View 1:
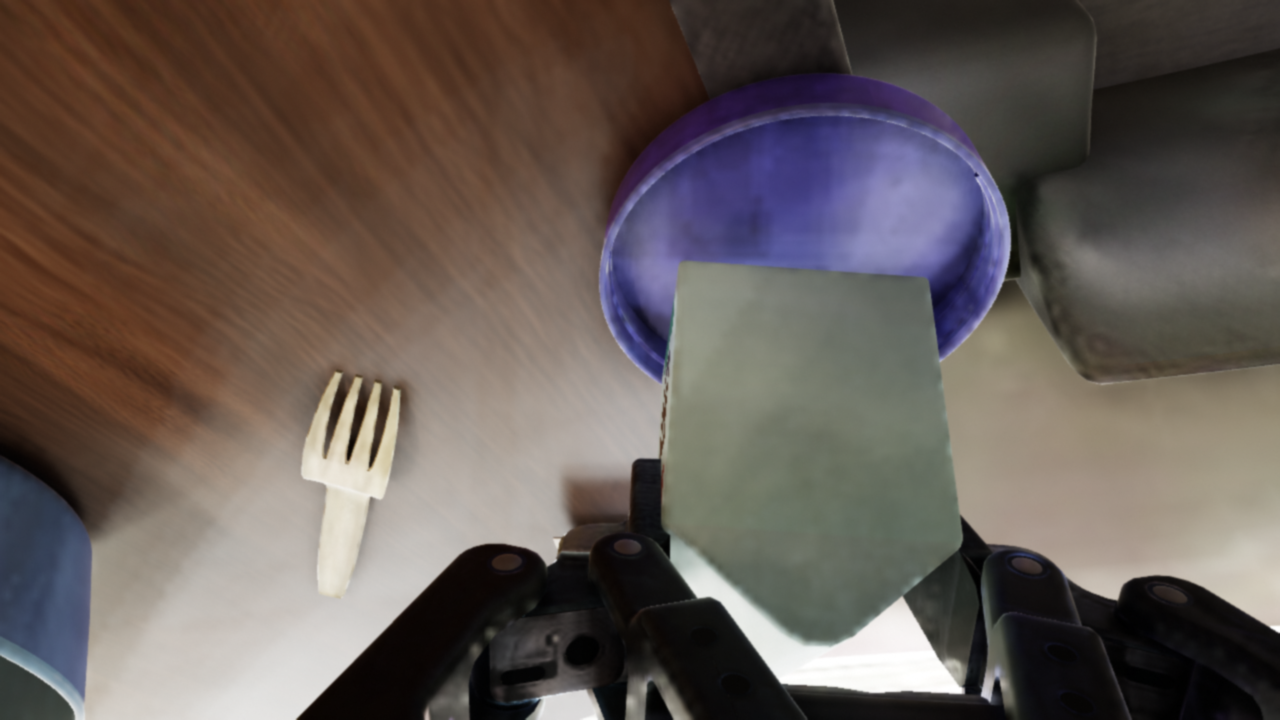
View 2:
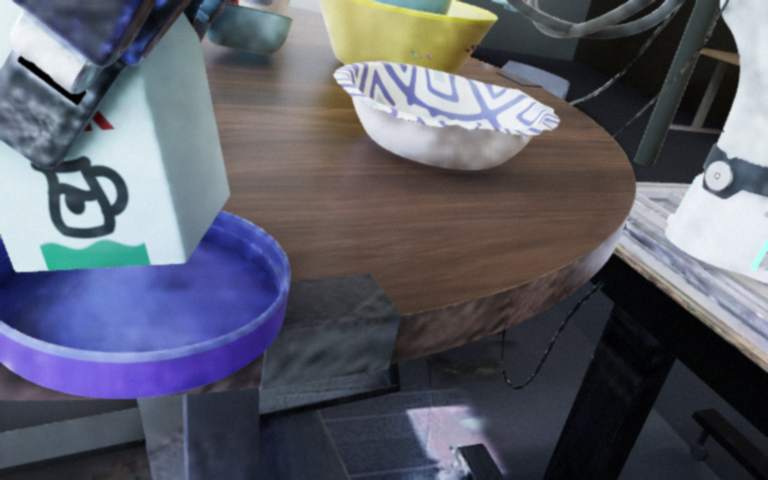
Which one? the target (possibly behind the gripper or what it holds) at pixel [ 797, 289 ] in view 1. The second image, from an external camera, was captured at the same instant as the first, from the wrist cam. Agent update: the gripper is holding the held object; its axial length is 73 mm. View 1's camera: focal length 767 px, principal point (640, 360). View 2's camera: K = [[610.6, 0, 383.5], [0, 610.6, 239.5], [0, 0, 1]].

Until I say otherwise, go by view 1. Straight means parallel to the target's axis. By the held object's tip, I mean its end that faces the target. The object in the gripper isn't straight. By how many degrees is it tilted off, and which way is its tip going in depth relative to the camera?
13.9°, tip toward the camera

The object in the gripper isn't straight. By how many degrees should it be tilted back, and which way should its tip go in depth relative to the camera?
13.9°, tip away from the camera

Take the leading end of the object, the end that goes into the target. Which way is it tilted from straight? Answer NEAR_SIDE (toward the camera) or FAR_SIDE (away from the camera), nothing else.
NEAR_SIDE

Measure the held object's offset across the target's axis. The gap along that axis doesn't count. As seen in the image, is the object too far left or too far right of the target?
Too far left

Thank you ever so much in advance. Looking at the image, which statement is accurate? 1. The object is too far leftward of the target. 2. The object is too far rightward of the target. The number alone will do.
1

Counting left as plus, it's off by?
5.4 mm

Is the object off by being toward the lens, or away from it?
Away from the lens, 3.3 mm.

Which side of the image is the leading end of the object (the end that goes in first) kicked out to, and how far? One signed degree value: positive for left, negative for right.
-5.0°

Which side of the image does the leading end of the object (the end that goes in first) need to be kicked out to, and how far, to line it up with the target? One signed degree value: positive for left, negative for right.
5.0°

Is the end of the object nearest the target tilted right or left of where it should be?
right
